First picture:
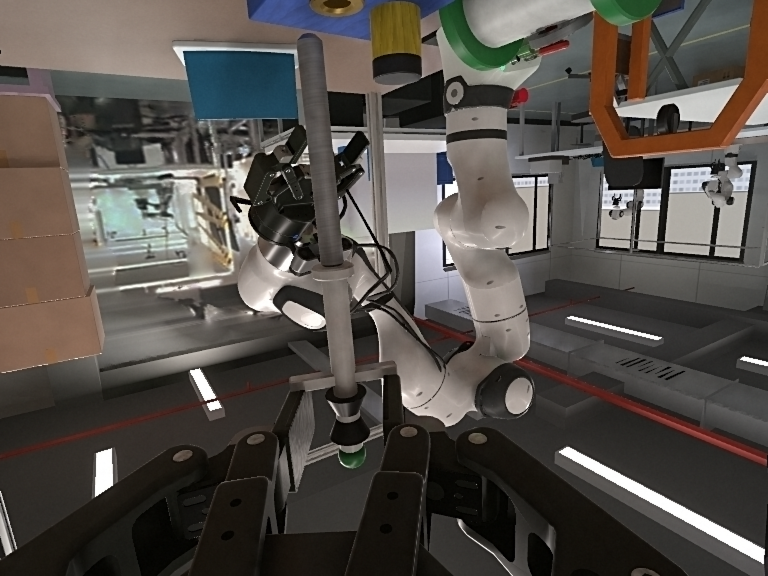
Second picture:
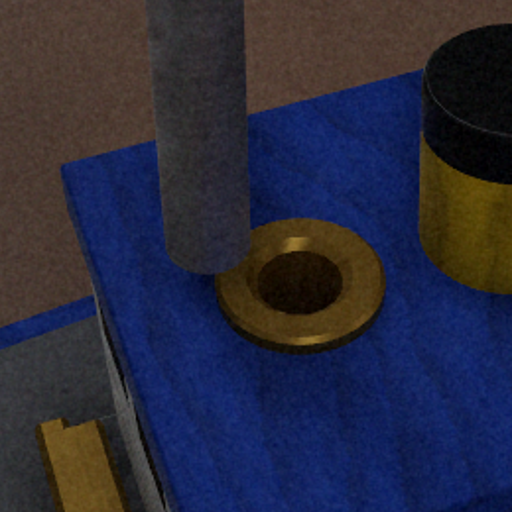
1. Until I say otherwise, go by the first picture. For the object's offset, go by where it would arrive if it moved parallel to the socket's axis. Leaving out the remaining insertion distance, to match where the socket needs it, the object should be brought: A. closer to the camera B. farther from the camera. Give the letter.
B

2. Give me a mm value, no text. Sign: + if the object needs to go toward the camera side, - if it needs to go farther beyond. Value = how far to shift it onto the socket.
-2

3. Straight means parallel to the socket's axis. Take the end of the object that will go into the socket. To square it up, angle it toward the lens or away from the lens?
Away from the lens

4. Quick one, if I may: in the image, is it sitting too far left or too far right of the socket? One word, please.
left

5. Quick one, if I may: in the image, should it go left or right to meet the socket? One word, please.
right
